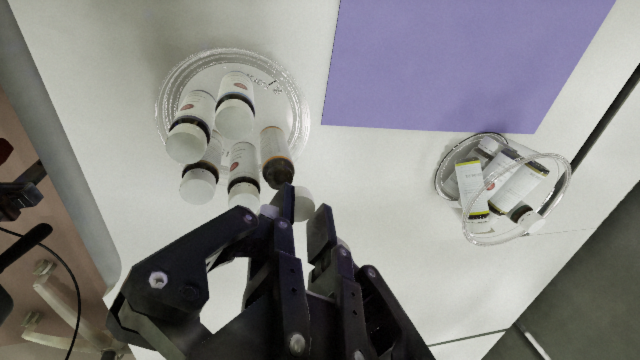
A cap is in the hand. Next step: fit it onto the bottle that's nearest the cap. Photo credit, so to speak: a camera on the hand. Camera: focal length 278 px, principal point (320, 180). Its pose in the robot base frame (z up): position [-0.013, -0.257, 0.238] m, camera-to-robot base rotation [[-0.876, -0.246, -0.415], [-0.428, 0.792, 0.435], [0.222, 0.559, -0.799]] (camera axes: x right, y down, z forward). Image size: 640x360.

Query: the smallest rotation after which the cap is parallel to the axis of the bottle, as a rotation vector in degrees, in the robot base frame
[-3, -4, 0]
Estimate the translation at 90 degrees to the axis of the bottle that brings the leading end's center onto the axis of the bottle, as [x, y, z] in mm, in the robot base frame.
[11.8, -2.4, 0.0]
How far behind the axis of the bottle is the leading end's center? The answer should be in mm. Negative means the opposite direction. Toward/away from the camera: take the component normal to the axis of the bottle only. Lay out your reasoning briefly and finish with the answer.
Leading end at (297, 198), bottle at (280, 179)
Gap along the axis ≈ 14.2 mm
Pushed straight on, it lands at (294, 186)
Its miss has a component of 9.4 px away from the viewer
Scale that way ≈ 1.13 px/mm
Offset = 9.4 / 1.13 = 8.3 mm
=> +8.3
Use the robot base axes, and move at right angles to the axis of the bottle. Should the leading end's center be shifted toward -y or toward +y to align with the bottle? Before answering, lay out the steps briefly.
Move to the right ≈ -8.7 mm, along [-0.84, -0.54, 0.00]
Move away from the viewer ≈ -8.3 mm, along [-0.54, 0.84, 0.00]
y: -8.7 × -0.54 + -8.3 × 0.84 = -2.3 mm
=> -y
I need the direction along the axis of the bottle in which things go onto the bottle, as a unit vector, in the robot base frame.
[0.00, 0.00, -1.00]
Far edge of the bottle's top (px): (282, 189)
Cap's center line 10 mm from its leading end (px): (298, 206)
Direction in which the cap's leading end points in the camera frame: [-0.19, -0.50, 0.85]
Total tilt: 5°
